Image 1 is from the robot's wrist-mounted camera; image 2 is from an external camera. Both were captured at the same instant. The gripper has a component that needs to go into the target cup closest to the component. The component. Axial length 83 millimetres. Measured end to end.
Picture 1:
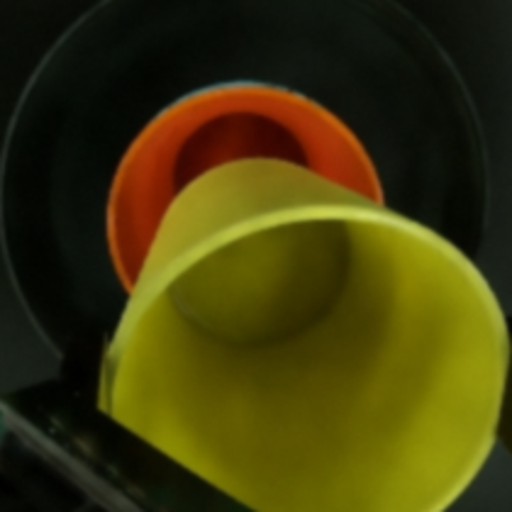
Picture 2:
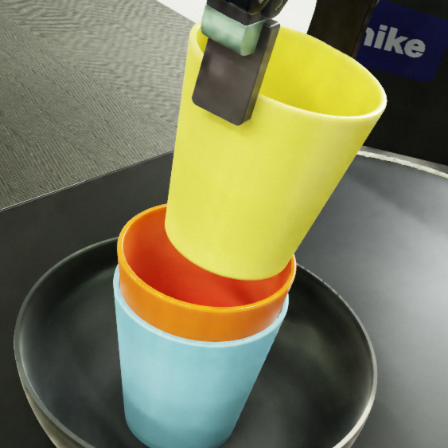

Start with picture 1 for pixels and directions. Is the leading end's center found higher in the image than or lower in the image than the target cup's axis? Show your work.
Leading end at (255,255), target cup at (246,226)
Gap along the axis ≈ 7.5 mm
Pushed straight in, it lands at (254,248)
Its miss has a component of 22.2 px down in the image
Scale that way ≈ 3.49 px/mm
Offset = 22.2 / 3.49 = 6.4 mm
=> Lower
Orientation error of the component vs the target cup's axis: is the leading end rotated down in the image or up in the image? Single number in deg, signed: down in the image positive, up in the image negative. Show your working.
Leading end at (255,255)
50 mm back along its center line: (285,333)
If it were straight, that would be at (262,312)
The difference has a component of 21.9 px down in the image
At about 4.38 px/mm, that's 21.9 / 4.38 = 5.0 mm
Its rear end leans asin(5.0 / 50) = 6° that way, so its leading end points up in the image
=> -6
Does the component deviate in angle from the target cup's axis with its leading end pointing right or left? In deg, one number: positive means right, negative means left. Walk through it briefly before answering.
Leading end at (255,255)
50 mm back along its center line: (285,333)
If it were straight, that would be at (262,312)
The difference has a component of 23.4 px right
At about 4.62 px/mm, that's 23.4 / 4.62 = 5.1 mm
Its rear end leans asin(5.1 / 50) = 6° that way, so its leading end points left
=> -6
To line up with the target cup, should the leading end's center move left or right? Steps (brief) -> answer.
Leading end at (255,255), target cup at (246,226)
Gap along the axis ≈ 7.5 mm
Pushed straight in, it lands at (254,248)
Its miss has a component of 8.6 px right
Scale that way ≈ 3.58 px/mm
Offset = 8.6 / 3.58 = 2.4 mm
=> Left
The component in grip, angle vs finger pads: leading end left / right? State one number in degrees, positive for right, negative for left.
0
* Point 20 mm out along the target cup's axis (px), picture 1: (248,243)
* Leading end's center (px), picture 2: (226,241)
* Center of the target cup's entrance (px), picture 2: (208,251)
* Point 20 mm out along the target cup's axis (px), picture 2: (215,213)
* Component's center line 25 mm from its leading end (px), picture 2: (244,193)
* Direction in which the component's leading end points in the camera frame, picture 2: [-0.33, 0.76, 0.57]
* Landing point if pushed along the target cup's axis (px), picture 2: (224,255)
